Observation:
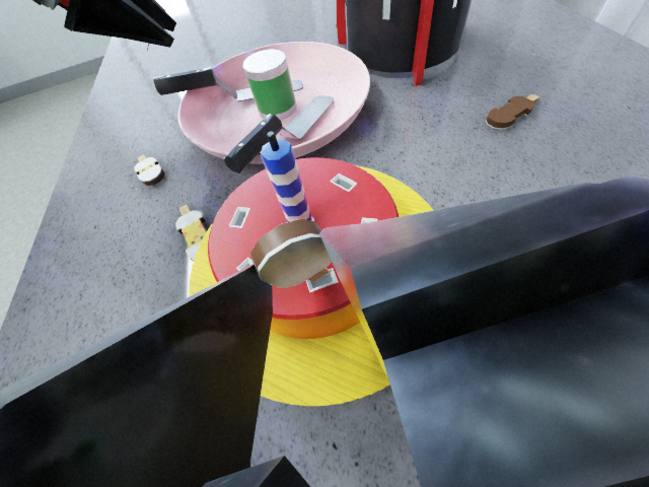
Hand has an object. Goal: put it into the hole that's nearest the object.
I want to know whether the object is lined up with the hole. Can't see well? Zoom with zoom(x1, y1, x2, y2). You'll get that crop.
zoom(260, 220, 370, 330)
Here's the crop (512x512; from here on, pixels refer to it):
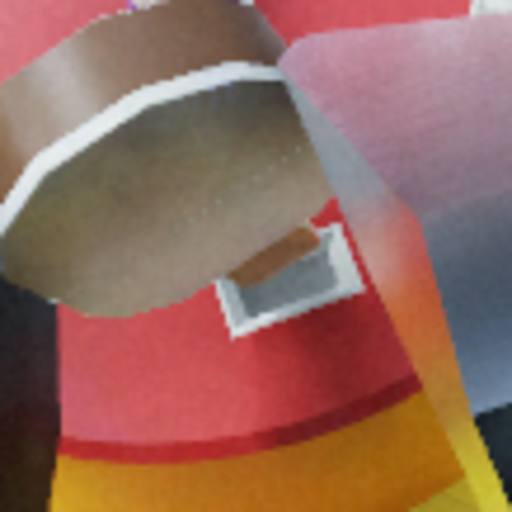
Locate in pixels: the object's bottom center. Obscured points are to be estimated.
[286, 261]
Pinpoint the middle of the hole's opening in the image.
[286, 279]
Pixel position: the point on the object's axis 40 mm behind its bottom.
[124, 136]
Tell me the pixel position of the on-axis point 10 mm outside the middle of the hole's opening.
[272, 234]
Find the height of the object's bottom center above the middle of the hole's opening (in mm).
2.7 mm
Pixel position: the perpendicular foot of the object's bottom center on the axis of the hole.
[282, 268]
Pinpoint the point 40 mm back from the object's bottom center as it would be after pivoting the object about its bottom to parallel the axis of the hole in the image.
[215, 26]
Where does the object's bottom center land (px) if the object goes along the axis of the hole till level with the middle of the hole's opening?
[289, 273]
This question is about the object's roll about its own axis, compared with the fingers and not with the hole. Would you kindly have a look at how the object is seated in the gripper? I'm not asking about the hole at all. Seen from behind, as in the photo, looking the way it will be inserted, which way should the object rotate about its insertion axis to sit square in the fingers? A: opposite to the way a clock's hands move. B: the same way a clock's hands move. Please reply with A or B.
B
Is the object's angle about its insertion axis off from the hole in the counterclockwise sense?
Yes.
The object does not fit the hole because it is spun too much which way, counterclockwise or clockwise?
counterclockwise
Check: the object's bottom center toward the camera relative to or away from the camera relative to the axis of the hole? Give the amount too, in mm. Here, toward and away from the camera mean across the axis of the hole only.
away, 0.6 mm
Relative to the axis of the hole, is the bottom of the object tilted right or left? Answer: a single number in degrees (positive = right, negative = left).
12.5
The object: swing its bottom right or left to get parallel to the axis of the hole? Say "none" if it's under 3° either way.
left
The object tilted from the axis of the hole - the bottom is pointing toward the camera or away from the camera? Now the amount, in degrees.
away, 8.9°
